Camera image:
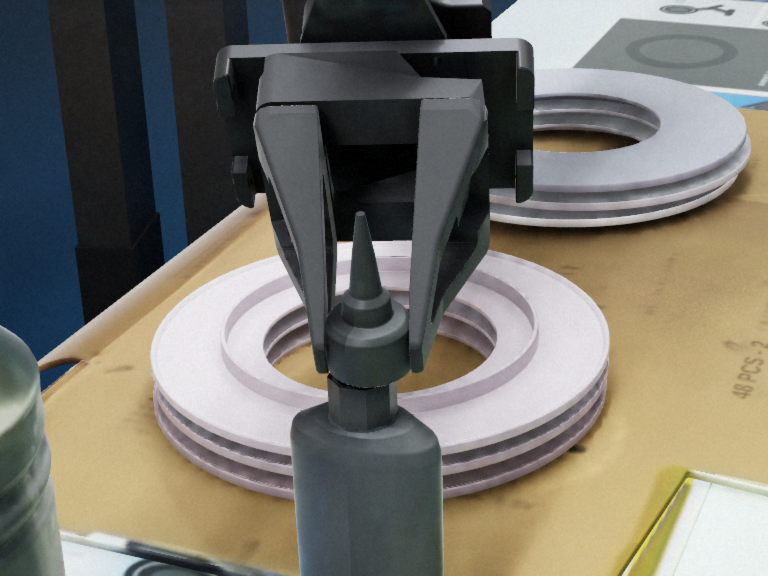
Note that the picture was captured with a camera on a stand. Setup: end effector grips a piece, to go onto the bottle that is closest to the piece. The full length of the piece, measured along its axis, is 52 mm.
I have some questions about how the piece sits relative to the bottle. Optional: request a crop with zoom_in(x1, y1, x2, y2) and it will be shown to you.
zoom_in(250, 120, 570, 440)
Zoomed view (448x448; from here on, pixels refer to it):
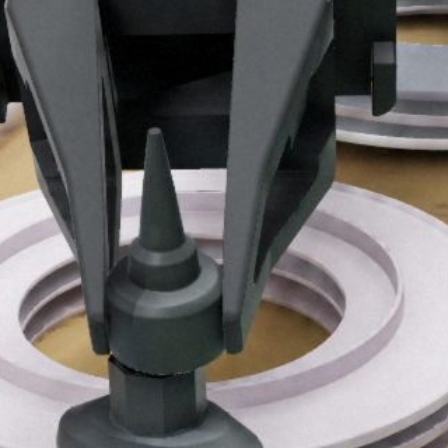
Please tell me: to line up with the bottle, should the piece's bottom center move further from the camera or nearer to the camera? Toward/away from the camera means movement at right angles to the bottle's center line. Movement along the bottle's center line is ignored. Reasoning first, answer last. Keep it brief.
Bottom at (168, 338), bottle at (156, 355)
Gap along the axis ≈ 5.0 mm
Pushed straight on, it lands at (169, 359)
Its miss has a component of 4.6 px nearer to the camera
Scale that way ≈ 2.23 px/mm
Offset = 4.6 / 2.23 = 2.1 mm
Answer: further
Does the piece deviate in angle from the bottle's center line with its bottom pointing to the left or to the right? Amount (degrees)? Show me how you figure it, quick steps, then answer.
Bottom at (168, 338)
50 mm back along its center line: (155, 139)
If it were straight, that would be at (159, 123)
The difference has a component of 5.5 px to the left
At about 4.92 px/mm, that's 5.5 / 4.92 = 1.1 mm
Its back end leans asin(1.1 / 50) = 1° that way, so its bottom points to the right
Answer: right, 1 degree
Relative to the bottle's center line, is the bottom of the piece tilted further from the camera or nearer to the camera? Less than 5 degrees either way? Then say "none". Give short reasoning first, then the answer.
Bottom at (168, 338)
50 mm back along its center line: (155, 139)
If it were straight, that would be at (159, 123)
The difference has a component of 13.3 px nearer to the camera
At about 1.91 px/mm, that's 13.3 / 1.91 = 7.0 mm
Its back end leans asin(7.0 / 50) = 8° that way, so its bottom points further from the camera
Answer: further
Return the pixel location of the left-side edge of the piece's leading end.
(107, 342)
